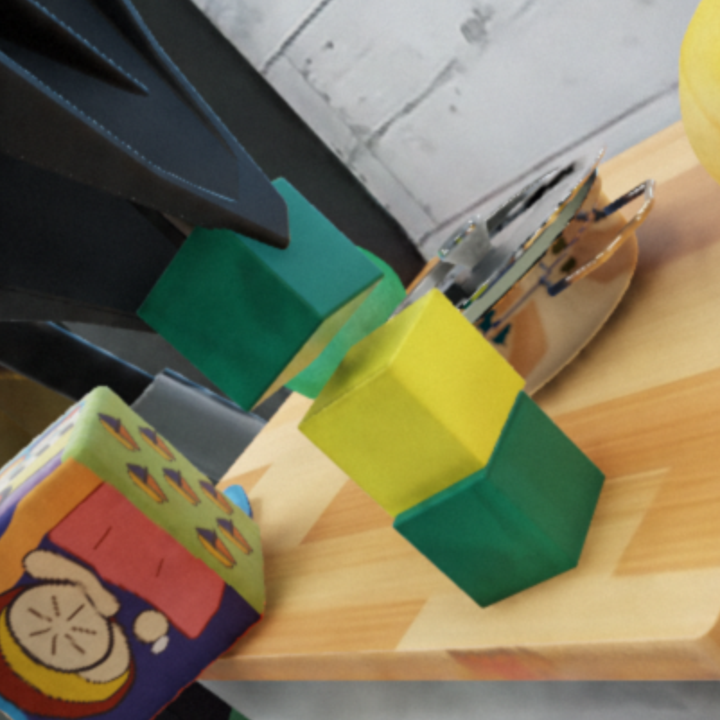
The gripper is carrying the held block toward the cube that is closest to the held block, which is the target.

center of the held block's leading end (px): (318, 342)
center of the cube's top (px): (365, 355)
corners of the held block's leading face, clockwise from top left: (323, 320), (387, 273), (314, 361), (246, 415)
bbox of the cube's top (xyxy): [294, 283, 436, 429]
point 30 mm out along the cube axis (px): (256, 250)
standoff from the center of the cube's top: 9 mm
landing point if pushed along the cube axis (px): (349, 372)
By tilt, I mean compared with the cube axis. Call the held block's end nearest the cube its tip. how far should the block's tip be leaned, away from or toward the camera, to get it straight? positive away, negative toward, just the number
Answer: +15°
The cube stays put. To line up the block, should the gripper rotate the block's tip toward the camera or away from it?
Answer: Rotate the tip 15° away from the camera.
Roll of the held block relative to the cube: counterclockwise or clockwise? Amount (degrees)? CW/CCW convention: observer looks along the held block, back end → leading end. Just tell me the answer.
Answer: 9° counterclockwise
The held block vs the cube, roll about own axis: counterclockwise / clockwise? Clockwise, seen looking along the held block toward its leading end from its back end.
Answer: counterclockwise
